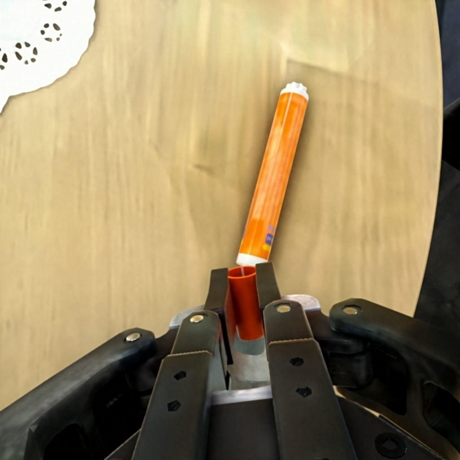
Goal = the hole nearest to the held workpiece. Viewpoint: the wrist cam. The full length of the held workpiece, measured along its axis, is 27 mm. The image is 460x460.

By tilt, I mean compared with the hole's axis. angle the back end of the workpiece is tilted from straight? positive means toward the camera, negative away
-11°
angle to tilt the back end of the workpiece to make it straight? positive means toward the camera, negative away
+11°
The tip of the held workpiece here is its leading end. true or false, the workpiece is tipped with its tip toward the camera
true
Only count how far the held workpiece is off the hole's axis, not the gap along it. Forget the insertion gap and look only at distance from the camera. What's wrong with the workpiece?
Too close to the camera.
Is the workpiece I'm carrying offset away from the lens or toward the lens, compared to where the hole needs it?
It's offset toward the lens.
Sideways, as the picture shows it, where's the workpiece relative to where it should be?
Too far right
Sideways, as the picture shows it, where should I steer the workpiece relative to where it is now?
Further left
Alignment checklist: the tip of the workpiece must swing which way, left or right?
left
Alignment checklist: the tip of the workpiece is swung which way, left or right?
right
